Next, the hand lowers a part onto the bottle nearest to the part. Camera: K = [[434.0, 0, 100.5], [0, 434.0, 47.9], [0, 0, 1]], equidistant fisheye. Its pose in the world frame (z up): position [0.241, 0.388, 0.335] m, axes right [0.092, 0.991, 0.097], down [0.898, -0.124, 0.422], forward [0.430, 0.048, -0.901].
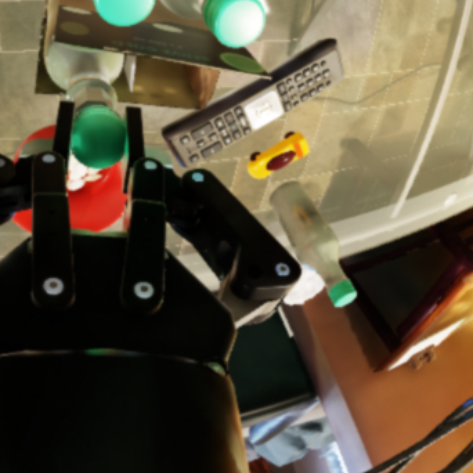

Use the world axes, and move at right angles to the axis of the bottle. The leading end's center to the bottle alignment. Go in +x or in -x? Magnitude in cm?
0.4 cm -x
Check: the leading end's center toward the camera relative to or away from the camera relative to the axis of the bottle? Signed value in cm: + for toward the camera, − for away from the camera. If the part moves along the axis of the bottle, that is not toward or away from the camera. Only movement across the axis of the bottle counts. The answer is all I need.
-0.4
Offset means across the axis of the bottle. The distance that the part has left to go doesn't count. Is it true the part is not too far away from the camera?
No
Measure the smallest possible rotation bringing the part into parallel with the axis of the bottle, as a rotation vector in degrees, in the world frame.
[-1, 20, 0]
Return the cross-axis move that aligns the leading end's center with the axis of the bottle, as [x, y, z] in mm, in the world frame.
[-4.3, -1.4, 0.0]
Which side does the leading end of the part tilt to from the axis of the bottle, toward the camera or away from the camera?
away
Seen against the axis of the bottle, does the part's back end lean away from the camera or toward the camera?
toward
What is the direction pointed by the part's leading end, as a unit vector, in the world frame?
[0.34, 0.02, -0.94]
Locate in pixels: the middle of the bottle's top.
[93, 118]
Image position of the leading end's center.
[97, 131]
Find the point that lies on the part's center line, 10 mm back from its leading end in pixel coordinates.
[98, 138]
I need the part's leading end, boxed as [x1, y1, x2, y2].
[70, 105, 125, 157]
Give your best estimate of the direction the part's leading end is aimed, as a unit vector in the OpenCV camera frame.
[-0.04, -0.09, 1.00]
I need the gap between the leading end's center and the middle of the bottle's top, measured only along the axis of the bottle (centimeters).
0.5
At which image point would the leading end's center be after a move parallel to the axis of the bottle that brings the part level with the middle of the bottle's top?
[96, 125]
